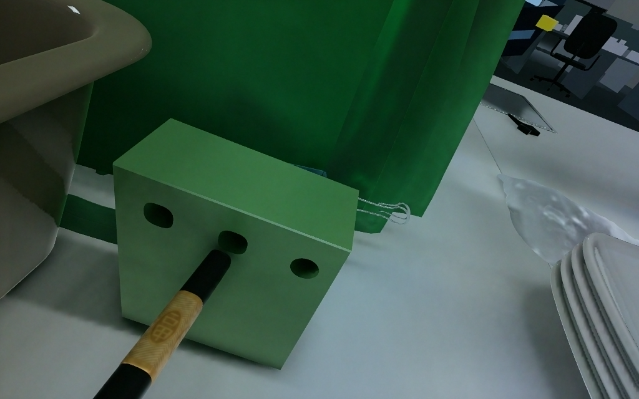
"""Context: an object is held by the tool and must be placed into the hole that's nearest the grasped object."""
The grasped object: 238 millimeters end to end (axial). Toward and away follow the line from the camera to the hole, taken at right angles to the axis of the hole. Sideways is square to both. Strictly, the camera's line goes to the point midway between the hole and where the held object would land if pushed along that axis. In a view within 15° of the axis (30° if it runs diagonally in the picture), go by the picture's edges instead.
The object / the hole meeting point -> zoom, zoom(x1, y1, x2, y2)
zoom(170, 220, 300, 350)
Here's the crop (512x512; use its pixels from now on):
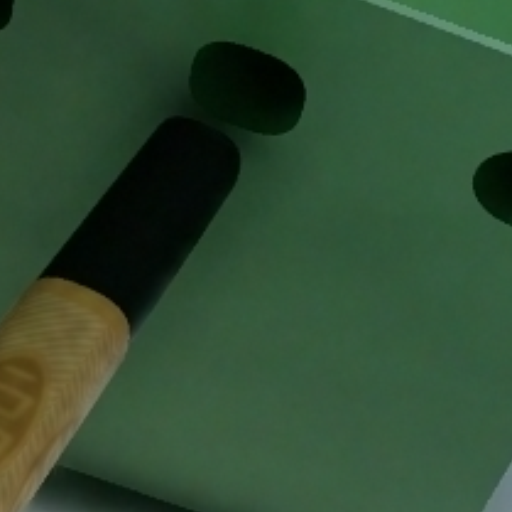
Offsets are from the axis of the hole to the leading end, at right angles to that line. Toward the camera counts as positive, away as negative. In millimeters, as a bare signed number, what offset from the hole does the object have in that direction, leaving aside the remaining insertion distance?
-6.4
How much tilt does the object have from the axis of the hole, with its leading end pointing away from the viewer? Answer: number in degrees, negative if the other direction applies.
7
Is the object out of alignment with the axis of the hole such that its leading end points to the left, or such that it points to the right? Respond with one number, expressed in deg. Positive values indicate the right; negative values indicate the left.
5
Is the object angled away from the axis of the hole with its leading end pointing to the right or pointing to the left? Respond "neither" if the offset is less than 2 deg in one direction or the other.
Right
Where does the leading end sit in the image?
[200, 151]
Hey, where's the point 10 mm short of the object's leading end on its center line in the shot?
[133, 243]
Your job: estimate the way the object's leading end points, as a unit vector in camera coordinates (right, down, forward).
[0.19, -0.46, 0.87]
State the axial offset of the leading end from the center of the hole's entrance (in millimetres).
1.7
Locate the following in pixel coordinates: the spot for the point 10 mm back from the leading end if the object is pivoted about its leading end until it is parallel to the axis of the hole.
[141, 260]
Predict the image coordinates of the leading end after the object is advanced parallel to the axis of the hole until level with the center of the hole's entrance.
[209, 135]
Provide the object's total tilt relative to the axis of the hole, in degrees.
9
